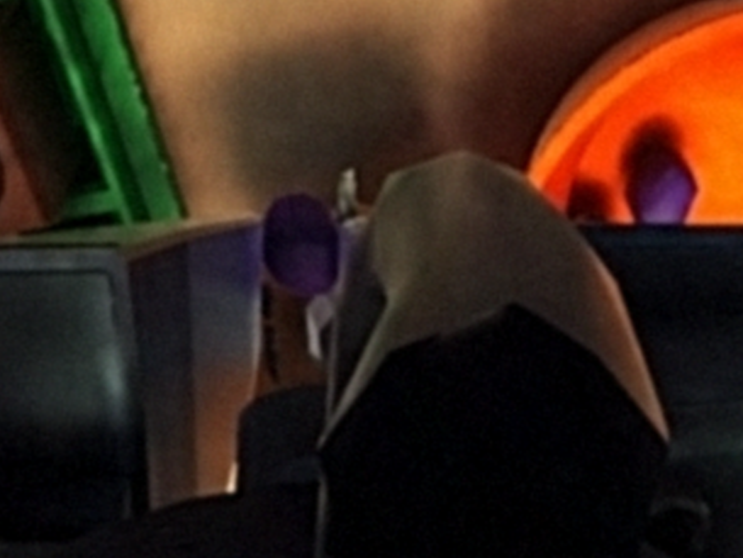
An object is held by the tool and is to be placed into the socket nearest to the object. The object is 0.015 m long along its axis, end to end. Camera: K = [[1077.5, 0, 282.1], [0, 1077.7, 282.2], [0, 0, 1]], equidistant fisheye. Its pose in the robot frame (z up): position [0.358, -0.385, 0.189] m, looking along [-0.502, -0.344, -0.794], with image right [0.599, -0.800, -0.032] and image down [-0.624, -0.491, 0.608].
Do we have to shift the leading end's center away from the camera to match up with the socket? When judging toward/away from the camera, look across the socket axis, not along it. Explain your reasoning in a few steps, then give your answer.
Leading end at (317, 282), socket at (359, 320)
Gap along the axis ≈ 9.4 mm
Pushed straight in, it lands at (329, 312)
Its miss has a component of 19.1 px away from the camera
Scale that way ≈ 5.76 px/mm
Offset = 19.1 / 5.76 = 3.3 mm
Answer: No

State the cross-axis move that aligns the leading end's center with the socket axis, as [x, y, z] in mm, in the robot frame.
[2.8, -3.4, 2.1]

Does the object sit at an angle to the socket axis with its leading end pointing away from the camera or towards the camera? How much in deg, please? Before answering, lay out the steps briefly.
If it were straight, the object would be seen about 31° from end-on
It's seen about 47° from end-on
Its tail end leans 47 - 31 = 16° away from the camera, so its leading end points towards the camera
Answer: Towards, 16°

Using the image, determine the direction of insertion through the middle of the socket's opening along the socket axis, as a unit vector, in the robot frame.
[-0.58, -0.71, -0.39]

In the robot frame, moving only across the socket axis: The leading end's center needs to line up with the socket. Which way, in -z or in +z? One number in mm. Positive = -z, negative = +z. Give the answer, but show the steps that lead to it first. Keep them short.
Move right ≈ 3.6 mm, along [0.81, -0.54, -0.23]
Move away from the camera ≈ -3.3 mm, along [0.04, 0.45, -0.89]
z: 3.6 × -0.23 + -3.3 × -0.89 = 2.1 mm
Answer: -2.1

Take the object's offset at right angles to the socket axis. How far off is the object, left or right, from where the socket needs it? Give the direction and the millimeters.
3.6 mm left

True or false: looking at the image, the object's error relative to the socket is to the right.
False
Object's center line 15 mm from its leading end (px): (288, 207)
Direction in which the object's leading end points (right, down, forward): [0.28, 0.69, 0.67]
